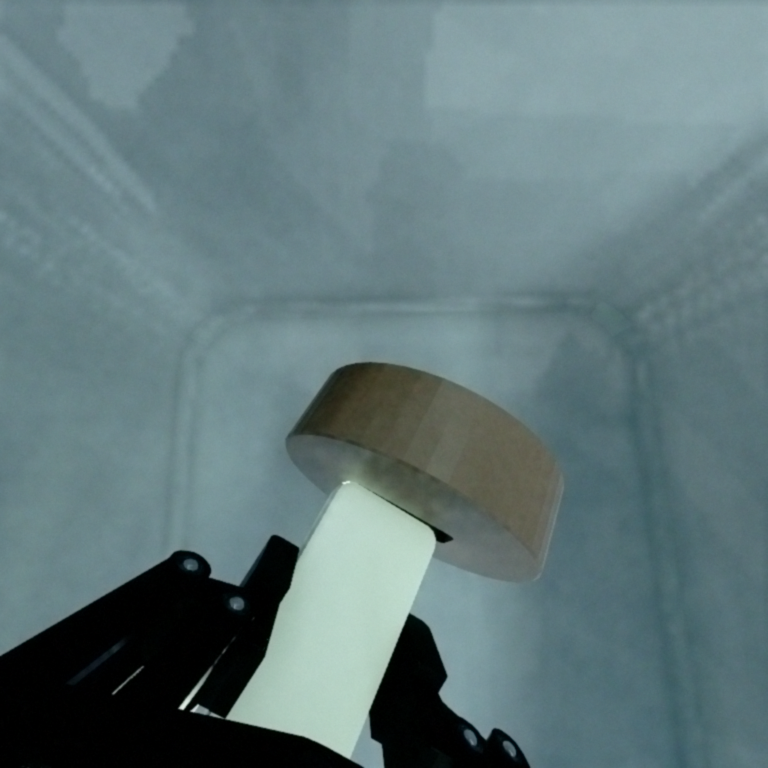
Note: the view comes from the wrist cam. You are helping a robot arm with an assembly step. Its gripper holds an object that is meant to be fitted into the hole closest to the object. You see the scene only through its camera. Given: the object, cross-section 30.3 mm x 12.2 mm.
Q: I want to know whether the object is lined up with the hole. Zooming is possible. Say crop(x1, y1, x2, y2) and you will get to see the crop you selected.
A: crop(190, 388, 570, 768)
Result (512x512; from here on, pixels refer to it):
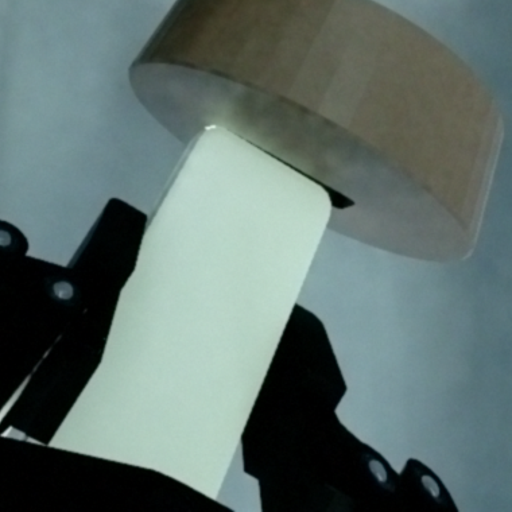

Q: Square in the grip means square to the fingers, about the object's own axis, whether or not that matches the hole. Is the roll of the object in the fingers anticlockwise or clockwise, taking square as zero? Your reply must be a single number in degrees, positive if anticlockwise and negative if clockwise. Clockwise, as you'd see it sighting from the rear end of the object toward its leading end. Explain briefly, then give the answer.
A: Across its leading end, its midline runs from [207, 123] to [325, 194]
Square in the fingers, that would run from [208, 122] to [323, 194]
So it's rolled about 3° anticlockwise
Final answer: 3

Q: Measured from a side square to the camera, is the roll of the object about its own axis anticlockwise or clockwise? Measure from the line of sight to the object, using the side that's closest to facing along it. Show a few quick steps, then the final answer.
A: Across its leading end, its midline runs from [207, 123] to [325, 194]
Square to the camera, that would run from [206, 126] to [329, 193]
So it's rolled about 12° clockwise
Final answer: Clockwise

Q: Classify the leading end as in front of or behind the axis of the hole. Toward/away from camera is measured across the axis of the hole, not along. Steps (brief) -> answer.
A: Leading end at [266, 159], hole at [281, 169]
Gap along the axis ≈ 0.8 mm
Pushed straight in, it lands at [268, 155]
Its miss has a component of 5.8 px toward the viewer
Scale that way ≈ 1.16 px/mm
Offset = 5.8 / 1.16 = 5.0 mm
Final answer: In front

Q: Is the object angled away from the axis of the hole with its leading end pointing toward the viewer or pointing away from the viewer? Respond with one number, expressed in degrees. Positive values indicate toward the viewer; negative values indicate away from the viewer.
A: 1

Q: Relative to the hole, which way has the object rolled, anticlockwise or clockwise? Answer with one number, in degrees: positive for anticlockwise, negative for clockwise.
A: -8
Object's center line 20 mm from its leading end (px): [218, 257]
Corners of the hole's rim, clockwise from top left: [219, 124], [358, 203], [339, 210], [215, 139]
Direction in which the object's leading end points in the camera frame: [0.45, -0.76, 0.47]
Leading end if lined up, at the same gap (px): [280, 172]
